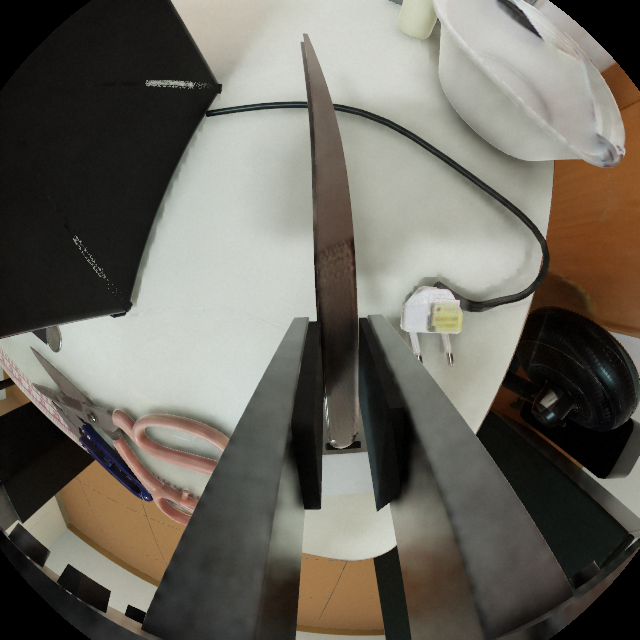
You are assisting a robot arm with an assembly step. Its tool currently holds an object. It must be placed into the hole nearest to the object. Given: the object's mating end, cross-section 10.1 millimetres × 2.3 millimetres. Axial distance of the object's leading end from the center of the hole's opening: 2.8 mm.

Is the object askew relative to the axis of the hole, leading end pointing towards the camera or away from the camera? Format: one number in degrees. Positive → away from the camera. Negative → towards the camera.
-1
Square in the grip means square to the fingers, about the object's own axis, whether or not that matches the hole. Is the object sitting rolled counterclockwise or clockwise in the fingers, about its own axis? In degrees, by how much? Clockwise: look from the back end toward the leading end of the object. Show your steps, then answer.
Across its leading end, its midline runs from (333, 450) to (353, 445)
Square in the fingers, that would run from (332, 448) to (354, 447)
So it's rolled about 18° counterclockwise
Answer: counterclockwise, 18 deg
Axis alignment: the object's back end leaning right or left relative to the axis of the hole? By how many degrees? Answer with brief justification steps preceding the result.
Leading end at (343, 447)
50 mm back along its center line: (333, 285)
If it were straight, that would be at (336, 285)
The difference has a component of 2.8 px left
At about 3.73 px/mm, that's 2.8 / 3.73 = 0.8 mm
Its back end leans asin(0.8 / 50) = 1° that way, so its leading end points right
Answer: left, 1 deg
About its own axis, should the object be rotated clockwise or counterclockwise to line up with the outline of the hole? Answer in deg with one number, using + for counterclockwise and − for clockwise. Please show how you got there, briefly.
Across its leading end, its midline runs from (333, 450) to (353, 445)
Matched to the hole, that would run from (332, 448) to (354, 446)
So it's rolled about 17° counterclockwise
Answer: -17
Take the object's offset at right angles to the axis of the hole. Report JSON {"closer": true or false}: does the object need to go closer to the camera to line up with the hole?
{"closer": false}
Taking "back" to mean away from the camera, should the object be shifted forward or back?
back
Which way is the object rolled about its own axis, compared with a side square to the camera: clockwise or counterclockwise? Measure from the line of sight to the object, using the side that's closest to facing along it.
counterclockwise
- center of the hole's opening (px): (343, 445)
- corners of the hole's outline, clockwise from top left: (325, 442), (360, 440), (362, 447), (325, 450)
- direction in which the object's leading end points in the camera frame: [0.08, 0.99, 0.12]
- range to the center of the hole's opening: 9.5 cm
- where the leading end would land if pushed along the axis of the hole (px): (343, 454)
